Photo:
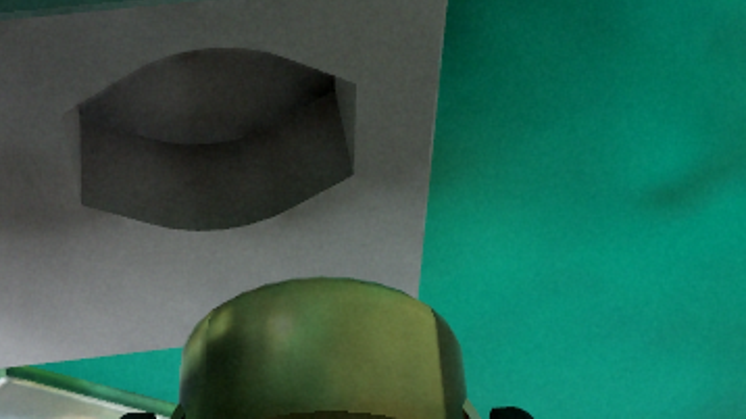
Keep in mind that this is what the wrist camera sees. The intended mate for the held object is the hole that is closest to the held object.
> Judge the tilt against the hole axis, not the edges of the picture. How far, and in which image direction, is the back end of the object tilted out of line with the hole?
7° to the left
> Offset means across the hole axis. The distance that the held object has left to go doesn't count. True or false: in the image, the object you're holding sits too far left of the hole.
False
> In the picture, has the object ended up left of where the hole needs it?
No
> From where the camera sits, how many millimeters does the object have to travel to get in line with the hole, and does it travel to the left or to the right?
7.6 mm, to the left
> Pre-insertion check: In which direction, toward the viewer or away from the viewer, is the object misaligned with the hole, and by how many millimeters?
Away from the viewer, 3.3 mm
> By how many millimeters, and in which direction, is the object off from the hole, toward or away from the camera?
3.3 mm away from the camera
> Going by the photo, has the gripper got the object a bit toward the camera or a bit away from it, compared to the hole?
A bit away from the camera, 3.3 mm.
